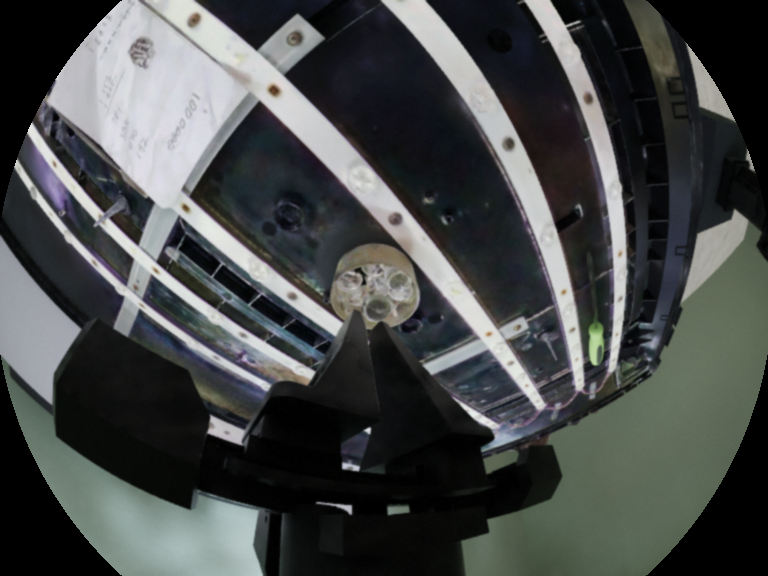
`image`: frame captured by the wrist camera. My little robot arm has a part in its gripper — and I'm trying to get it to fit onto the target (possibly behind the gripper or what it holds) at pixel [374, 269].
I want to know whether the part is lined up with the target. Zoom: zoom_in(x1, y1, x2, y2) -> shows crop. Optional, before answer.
zoom_in(300, 230, 410, 340)
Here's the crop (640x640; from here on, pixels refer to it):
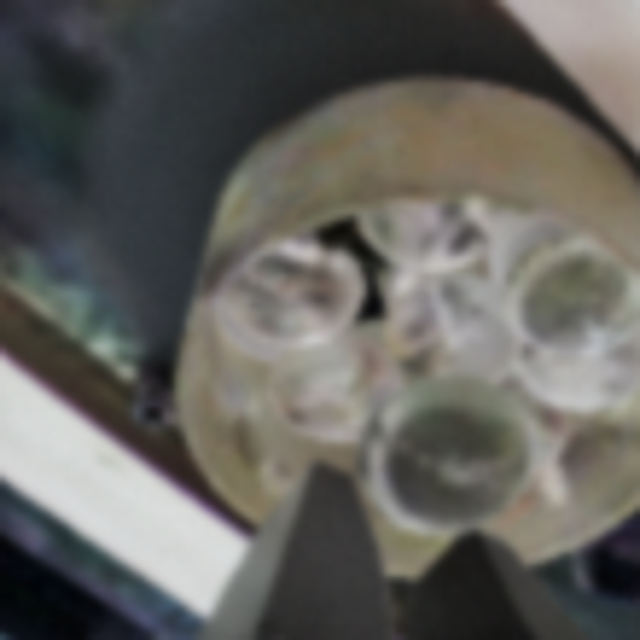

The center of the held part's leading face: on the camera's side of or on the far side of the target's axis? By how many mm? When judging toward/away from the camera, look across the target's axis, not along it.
0.0 mm

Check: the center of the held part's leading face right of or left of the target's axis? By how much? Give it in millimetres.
right, 0.9 mm

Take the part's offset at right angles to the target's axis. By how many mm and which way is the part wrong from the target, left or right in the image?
0.9 mm right

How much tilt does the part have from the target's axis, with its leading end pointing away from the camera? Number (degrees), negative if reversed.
12

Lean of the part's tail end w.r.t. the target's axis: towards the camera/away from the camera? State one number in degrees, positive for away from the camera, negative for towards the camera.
-12
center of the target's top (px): [432, 227]
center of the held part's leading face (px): [445, 449]
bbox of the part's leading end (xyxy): [354, 370, 534, 524]
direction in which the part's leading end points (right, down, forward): [-0.17, -0.48, 0.86]
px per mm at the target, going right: 9.8
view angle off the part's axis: 34°
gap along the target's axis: 32.0 mm
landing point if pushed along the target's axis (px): [441, 227]
